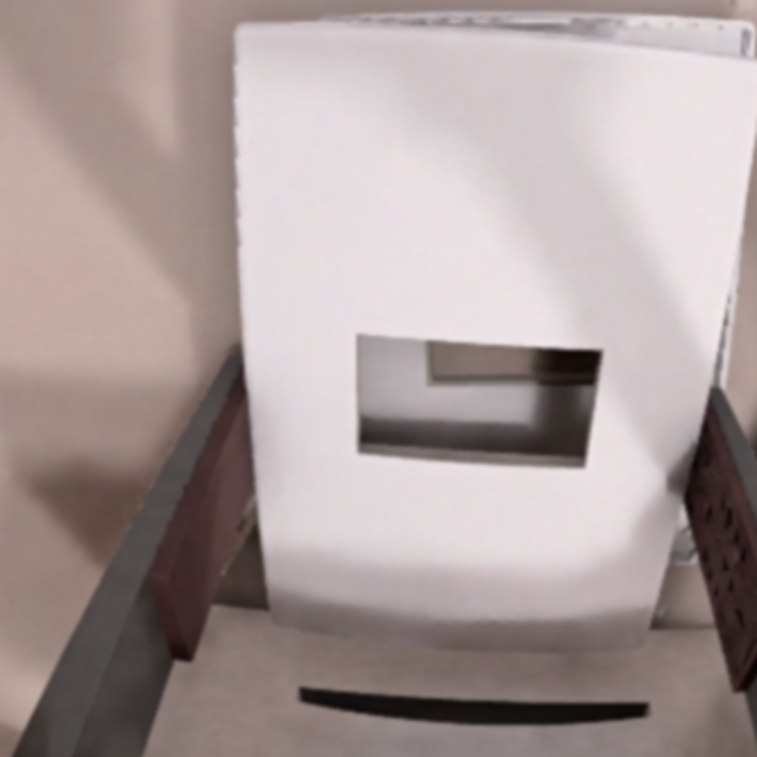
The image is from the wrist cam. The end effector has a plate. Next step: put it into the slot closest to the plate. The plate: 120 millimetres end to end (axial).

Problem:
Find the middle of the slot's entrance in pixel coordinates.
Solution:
(474, 712)

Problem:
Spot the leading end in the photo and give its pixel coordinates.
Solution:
(457, 642)

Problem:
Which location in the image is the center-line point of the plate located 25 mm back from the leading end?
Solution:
(464, 554)

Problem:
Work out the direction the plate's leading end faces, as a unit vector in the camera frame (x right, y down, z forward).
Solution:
[-0.06, 0.91, 0.41]

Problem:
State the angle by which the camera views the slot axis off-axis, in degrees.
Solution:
41

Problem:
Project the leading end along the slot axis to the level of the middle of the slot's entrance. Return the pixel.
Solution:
(454, 704)

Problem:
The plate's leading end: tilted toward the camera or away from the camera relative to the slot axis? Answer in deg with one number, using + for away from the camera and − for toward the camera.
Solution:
3

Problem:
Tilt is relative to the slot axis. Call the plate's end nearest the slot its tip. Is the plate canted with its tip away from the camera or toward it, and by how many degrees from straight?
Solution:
Tip away from the camera, 3°

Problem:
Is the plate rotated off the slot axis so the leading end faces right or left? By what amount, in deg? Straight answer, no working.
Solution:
1 deg left

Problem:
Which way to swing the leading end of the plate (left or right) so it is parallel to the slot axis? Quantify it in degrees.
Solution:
1 deg right

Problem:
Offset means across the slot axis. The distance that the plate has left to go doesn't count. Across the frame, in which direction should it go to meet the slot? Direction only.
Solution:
right

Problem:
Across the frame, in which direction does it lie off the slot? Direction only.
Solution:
left

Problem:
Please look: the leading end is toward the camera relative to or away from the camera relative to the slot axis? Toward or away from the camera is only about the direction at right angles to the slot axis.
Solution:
away

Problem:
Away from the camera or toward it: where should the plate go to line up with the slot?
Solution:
Toward it
